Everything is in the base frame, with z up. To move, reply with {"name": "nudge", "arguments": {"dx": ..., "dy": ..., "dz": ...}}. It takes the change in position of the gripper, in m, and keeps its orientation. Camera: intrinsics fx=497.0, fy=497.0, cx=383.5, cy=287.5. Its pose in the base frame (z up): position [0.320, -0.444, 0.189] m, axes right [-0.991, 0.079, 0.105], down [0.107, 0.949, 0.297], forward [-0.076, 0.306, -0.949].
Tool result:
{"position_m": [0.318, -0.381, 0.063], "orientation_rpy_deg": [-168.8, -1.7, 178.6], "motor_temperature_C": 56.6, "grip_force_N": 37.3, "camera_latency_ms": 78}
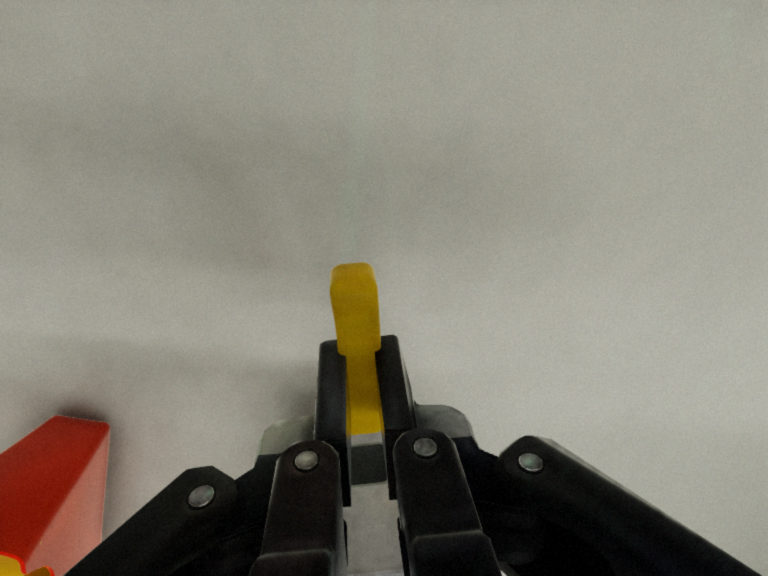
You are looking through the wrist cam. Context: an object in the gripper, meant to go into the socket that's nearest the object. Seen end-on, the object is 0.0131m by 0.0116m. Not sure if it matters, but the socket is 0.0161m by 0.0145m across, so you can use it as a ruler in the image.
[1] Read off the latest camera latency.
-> 78 ms
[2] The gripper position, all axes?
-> [0.318, -0.381, 0.063]
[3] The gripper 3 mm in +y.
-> {"name": "nudge", "arguments": {"dx": 0.000, "dy": 0.003, "dz": 0.000}}
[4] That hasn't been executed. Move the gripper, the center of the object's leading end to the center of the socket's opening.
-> {"name": "nudge", "arguments": {"dx": 0.001, "dy": 0.023, "dz": -0.011}}
